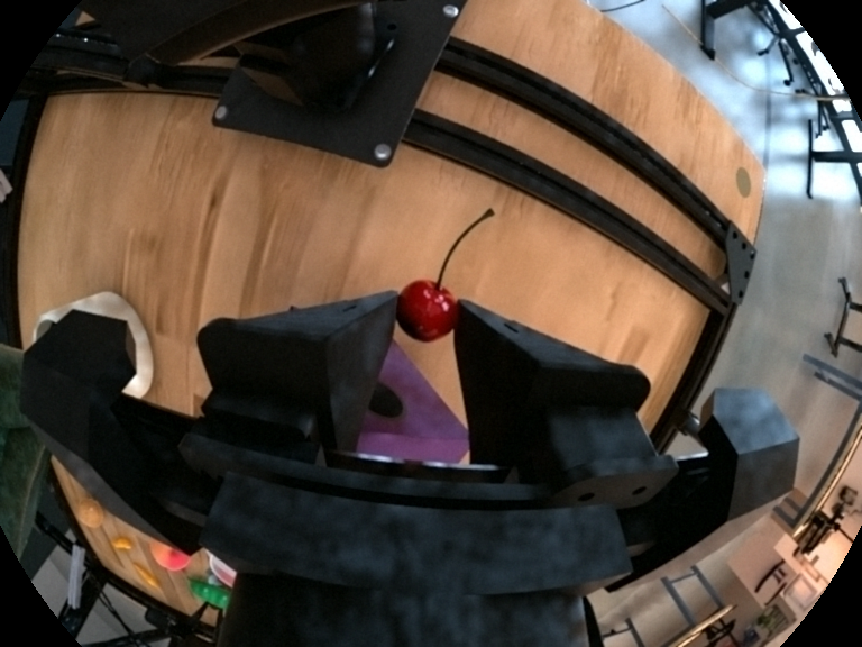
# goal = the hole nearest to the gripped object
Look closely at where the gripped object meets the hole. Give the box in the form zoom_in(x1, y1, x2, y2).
zoom_in(220, 110, 590, 480)
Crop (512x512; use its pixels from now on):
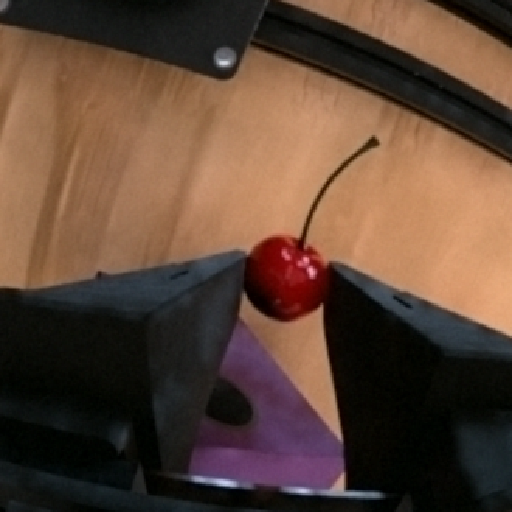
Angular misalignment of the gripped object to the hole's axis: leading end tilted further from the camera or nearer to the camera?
Further
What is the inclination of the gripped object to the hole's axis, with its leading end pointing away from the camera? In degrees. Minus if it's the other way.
9
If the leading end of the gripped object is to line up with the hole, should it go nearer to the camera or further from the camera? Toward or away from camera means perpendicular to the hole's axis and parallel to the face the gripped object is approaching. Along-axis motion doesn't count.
Further
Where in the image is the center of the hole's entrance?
(218, 396)
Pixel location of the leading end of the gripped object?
(267, 310)
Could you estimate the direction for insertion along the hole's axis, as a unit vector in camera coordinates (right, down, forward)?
[-0.50, 0.84, 0.20]
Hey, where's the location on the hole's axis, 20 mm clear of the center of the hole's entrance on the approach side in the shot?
(249, 342)
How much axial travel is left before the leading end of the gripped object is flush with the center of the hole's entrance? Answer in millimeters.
32 mm
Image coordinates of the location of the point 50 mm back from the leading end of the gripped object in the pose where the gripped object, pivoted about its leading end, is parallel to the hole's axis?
(361, 149)
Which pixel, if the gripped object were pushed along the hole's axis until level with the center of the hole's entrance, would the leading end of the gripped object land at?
(216, 399)
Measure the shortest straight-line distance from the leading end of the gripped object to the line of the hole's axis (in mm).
2 mm
